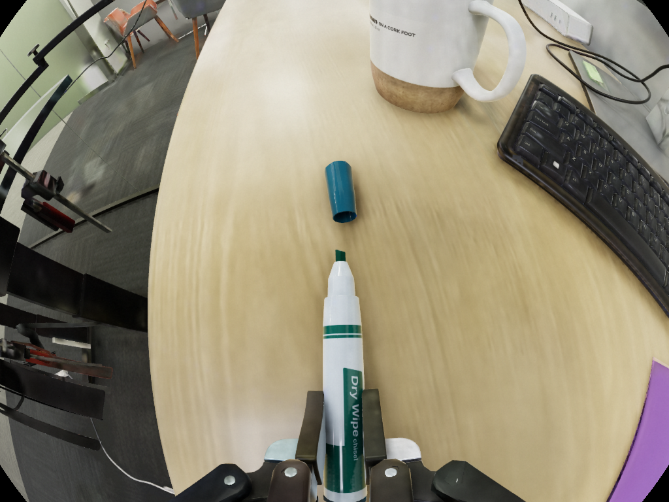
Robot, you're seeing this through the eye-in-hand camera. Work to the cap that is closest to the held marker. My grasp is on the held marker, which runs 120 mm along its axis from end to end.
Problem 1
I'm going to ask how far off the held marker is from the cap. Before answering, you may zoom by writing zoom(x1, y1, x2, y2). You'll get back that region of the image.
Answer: zoom(250, 170, 400, 320)
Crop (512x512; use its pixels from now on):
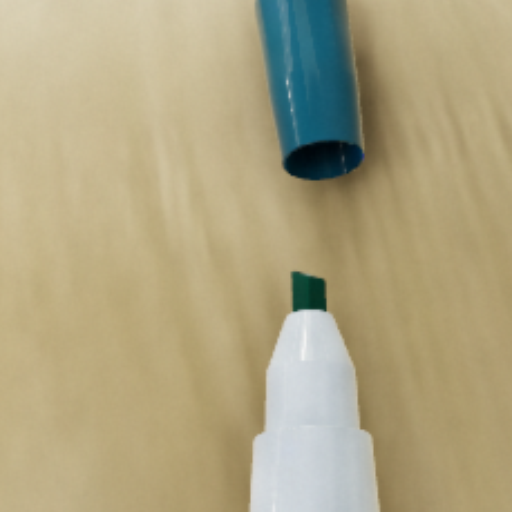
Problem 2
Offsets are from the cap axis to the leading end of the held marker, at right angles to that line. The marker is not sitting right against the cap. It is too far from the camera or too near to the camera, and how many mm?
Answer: Too near to the camera, by 15.3 mm.
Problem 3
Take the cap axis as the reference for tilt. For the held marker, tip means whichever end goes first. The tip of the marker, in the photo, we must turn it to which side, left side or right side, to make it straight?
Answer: left
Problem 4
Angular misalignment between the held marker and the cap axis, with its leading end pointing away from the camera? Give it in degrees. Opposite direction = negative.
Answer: 0
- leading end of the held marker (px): (304, 268)
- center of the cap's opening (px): (323, 160)
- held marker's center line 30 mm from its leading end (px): (310, 479)
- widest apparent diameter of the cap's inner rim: 77 px
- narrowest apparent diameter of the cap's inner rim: 37 px
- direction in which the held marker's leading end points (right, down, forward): [-0.02, -0.93, 0.37]
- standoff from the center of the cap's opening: 25.3 mm
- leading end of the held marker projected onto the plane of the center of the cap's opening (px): (285, 117)
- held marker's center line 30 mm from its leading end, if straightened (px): (330, 477)
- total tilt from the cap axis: 5 degrees
